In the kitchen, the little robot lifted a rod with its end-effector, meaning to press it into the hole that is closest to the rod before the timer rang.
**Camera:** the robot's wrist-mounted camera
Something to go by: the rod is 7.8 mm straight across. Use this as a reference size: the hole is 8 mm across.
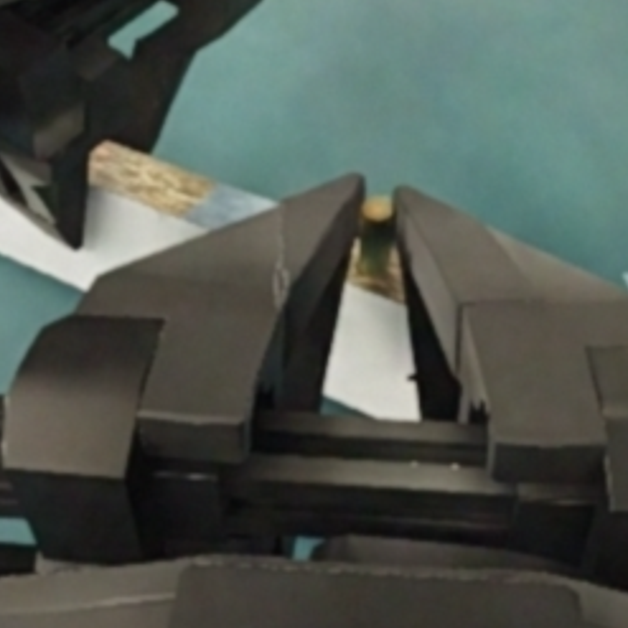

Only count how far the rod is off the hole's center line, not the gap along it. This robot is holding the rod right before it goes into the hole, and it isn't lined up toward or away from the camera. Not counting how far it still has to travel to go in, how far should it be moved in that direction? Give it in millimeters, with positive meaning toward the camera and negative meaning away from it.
-3.3 mm
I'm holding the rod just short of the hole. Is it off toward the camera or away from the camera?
It's off toward the camera.
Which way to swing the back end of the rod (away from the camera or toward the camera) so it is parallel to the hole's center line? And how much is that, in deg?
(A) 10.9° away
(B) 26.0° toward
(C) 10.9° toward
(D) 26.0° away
A
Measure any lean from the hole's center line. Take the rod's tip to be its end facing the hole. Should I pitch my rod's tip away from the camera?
No.
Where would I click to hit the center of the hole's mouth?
x=371, y=265
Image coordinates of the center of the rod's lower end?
x=373, y=266
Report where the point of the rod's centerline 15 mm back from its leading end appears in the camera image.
x=376, y=232
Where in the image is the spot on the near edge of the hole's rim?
x=370, y=278
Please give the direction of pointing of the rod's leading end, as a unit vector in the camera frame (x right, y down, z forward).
[-0.01, 0.57, 0.82]
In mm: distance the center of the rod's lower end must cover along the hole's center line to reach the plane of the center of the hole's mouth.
3.4 mm
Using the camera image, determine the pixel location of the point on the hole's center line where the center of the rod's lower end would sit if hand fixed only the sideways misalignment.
x=371, y=256
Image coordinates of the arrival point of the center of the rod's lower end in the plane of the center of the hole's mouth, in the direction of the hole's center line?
x=372, y=276
